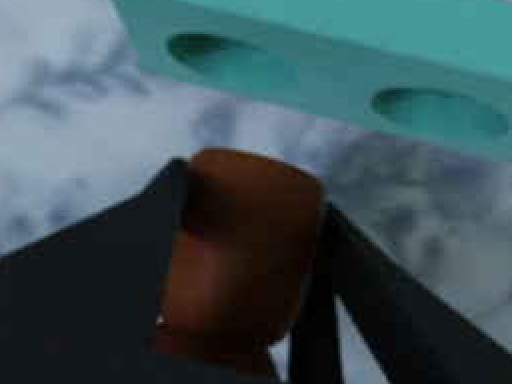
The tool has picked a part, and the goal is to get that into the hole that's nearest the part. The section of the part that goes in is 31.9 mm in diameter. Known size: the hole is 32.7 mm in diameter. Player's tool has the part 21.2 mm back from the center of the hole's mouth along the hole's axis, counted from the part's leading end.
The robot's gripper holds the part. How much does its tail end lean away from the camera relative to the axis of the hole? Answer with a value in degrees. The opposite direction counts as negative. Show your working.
If it were straight, the part would be seen about 79° from end-on
It's seen about 79° from end-on
Its tail end leans 79 - 79 = 0°
Final answer: 0
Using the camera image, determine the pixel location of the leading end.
(260, 169)
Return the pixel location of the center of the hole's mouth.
(232, 64)
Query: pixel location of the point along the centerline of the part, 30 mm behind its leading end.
(218, 323)
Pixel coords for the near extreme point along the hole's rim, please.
(237, 40)
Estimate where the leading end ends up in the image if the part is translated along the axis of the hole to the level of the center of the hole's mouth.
(285, 79)
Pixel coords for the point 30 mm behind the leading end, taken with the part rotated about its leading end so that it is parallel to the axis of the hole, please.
(217, 323)
